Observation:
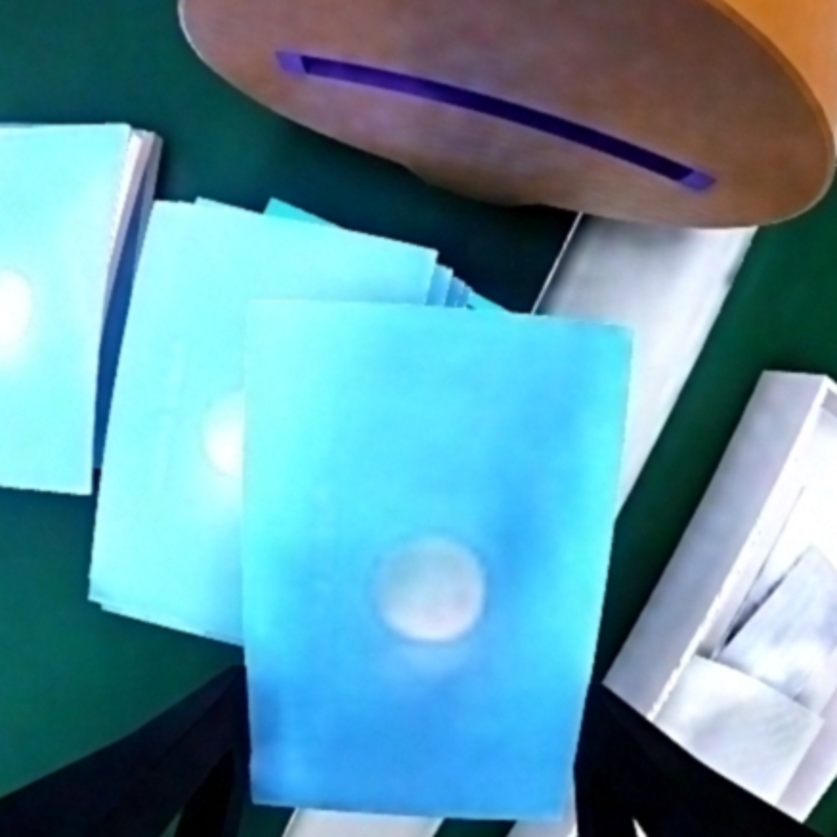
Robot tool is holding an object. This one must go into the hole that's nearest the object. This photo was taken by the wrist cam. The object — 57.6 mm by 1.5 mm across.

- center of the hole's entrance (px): [499, 108]
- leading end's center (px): [443, 307]
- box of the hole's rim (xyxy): [299, 55, 695, 181]
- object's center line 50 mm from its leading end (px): [421, 630]
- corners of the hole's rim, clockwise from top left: [299, 55], [695, 171], [678, 181], [306, 73]
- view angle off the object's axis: 84°
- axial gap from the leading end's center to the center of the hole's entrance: 35 mm
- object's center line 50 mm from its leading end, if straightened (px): [357, 618]
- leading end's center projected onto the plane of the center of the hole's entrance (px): [505, 99]
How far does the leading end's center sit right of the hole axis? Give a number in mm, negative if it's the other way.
0
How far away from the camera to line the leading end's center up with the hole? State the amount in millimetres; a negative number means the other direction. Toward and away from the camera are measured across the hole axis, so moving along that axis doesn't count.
5
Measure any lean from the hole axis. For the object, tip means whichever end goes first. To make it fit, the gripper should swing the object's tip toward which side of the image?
Right
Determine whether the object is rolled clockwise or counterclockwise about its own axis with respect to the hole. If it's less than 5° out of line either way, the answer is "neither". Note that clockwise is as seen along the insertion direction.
neither
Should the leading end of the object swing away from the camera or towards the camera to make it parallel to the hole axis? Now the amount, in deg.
towards, 1°
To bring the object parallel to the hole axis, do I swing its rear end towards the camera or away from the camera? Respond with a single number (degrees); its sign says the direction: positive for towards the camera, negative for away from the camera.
-1
